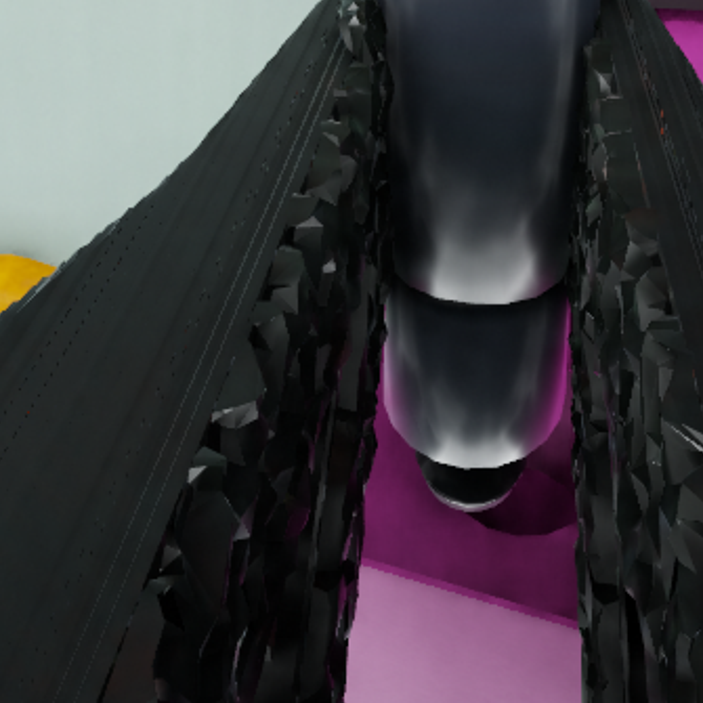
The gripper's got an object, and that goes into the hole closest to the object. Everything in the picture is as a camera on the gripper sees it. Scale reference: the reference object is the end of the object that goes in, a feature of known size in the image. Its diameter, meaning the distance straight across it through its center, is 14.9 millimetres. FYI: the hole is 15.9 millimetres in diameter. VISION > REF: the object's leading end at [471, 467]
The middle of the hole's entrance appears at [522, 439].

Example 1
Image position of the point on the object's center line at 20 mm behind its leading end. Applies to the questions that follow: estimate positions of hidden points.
[477, 272]
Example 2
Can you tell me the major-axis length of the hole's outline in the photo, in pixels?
185
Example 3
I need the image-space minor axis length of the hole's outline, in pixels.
174
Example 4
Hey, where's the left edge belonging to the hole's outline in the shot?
[431, 429]
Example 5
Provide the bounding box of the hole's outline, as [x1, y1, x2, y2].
[431, 355, 613, 536]
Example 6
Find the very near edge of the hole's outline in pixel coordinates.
[516, 537]
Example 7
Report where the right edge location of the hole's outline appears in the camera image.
[613, 449]
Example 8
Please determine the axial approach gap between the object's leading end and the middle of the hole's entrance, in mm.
2.7
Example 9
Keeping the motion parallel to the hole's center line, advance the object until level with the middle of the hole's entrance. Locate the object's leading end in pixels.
[469, 487]
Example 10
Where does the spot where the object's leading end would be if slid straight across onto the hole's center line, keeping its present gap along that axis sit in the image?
[523, 420]
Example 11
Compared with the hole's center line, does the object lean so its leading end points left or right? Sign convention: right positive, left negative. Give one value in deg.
1
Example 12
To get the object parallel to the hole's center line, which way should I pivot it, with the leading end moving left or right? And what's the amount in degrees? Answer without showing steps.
1° left
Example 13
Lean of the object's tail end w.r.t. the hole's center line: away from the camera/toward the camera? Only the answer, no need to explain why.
away
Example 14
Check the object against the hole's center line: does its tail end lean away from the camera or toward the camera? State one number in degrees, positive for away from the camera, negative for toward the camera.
9
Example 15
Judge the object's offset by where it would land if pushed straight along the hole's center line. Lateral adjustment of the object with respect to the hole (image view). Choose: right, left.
Right
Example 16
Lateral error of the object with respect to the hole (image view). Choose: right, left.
Left
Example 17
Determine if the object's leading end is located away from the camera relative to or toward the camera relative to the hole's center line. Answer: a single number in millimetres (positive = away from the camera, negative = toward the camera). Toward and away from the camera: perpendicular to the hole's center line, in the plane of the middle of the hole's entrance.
-4.5
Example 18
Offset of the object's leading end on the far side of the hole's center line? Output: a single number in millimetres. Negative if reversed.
-4.5
